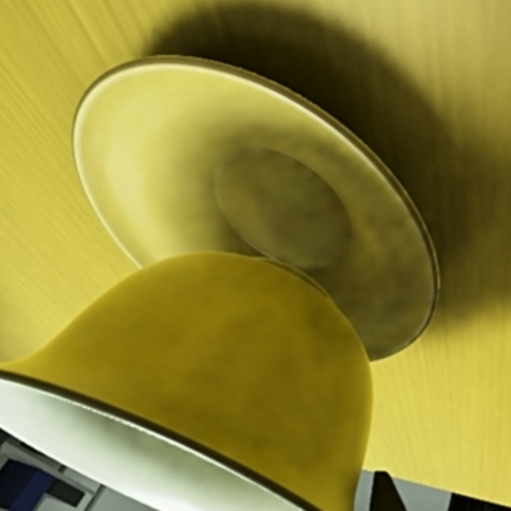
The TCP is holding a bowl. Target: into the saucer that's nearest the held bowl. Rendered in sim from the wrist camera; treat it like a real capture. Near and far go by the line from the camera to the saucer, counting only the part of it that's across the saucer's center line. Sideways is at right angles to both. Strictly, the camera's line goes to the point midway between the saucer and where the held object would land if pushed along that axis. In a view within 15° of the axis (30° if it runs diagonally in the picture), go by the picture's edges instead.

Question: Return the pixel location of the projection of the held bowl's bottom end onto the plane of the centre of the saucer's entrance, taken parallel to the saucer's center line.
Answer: (284, 297)
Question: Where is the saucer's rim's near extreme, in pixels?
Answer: (321, 126)
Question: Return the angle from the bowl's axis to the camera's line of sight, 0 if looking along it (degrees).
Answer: 59 degrees
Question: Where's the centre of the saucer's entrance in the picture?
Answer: (254, 256)
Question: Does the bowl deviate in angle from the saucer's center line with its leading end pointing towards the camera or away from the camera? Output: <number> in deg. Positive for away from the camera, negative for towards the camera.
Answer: -1
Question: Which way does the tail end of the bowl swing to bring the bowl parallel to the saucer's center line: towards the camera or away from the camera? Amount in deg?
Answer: towards, 1 degree
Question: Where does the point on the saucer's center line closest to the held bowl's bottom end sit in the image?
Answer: (253, 258)
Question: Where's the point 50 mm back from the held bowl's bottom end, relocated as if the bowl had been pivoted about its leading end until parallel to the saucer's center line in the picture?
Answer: (189, 466)
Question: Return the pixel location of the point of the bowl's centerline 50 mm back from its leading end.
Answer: (190, 467)
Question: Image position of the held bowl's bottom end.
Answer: (283, 300)
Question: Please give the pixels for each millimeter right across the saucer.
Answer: 4.1
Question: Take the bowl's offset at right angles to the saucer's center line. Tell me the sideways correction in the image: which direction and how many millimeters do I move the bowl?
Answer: Left, 12 mm
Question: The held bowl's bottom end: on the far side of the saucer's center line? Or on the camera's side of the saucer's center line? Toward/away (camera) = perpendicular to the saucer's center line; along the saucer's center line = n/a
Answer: far side
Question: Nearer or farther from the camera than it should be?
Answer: farther
